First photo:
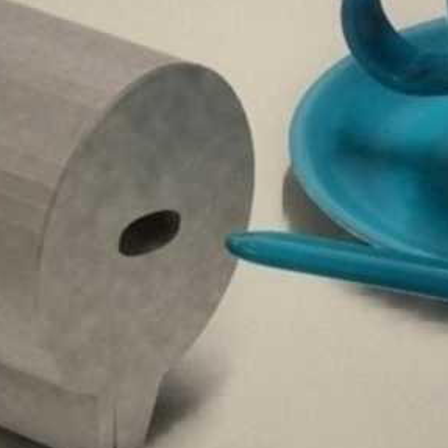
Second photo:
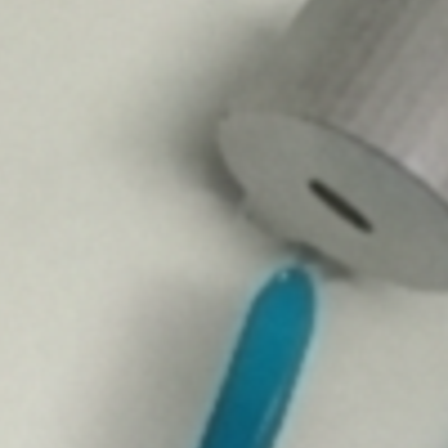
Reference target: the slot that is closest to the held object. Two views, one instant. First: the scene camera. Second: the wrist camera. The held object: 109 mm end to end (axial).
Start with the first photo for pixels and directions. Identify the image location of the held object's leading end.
[229, 240]

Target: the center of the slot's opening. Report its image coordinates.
[149, 233]

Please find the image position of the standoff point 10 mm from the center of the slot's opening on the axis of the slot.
[202, 252]

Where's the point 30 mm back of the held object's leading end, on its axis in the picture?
[418, 275]

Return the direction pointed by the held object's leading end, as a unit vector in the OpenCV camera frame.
[-0.90, -0.16, 0.39]

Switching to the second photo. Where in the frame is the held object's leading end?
[299, 270]

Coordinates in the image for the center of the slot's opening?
[340, 206]

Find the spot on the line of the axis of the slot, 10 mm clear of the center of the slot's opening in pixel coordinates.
[309, 251]

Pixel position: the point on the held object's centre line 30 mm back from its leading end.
[238, 434]

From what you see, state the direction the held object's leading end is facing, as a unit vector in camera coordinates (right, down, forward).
[0.38, -0.91, 0.18]

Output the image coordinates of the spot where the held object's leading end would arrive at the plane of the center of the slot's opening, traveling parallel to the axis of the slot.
[347, 200]

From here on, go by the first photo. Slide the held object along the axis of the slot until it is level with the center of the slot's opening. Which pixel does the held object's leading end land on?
[148, 211]

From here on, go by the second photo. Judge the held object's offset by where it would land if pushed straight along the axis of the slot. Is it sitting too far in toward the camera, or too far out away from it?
Too far in toward the camera

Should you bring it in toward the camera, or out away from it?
Out away from it

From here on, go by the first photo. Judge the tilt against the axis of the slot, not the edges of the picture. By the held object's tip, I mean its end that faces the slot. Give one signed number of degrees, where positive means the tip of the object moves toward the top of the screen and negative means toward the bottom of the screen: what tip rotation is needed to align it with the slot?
9
